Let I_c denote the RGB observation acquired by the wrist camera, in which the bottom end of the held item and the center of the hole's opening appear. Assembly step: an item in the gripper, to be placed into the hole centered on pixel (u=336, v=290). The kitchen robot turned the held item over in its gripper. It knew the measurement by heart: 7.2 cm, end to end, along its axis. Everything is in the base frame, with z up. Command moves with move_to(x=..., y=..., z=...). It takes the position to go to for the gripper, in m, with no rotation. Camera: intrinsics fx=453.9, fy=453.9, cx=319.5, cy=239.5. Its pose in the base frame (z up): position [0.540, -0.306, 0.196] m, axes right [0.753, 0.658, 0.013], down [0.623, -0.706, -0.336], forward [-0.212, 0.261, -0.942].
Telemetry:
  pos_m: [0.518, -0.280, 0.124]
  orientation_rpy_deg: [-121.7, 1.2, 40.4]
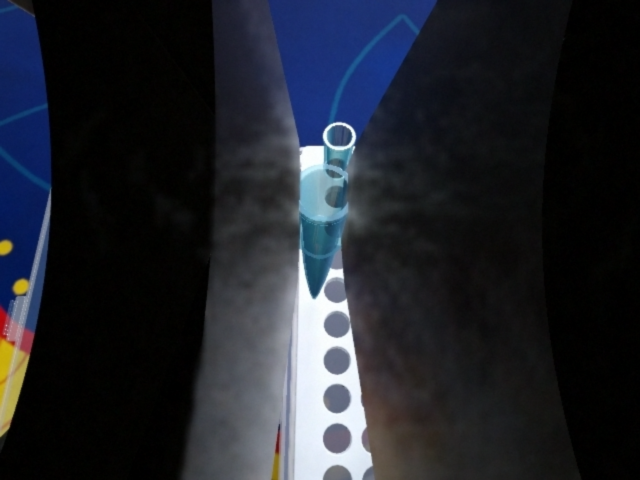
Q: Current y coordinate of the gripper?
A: -0.280 m
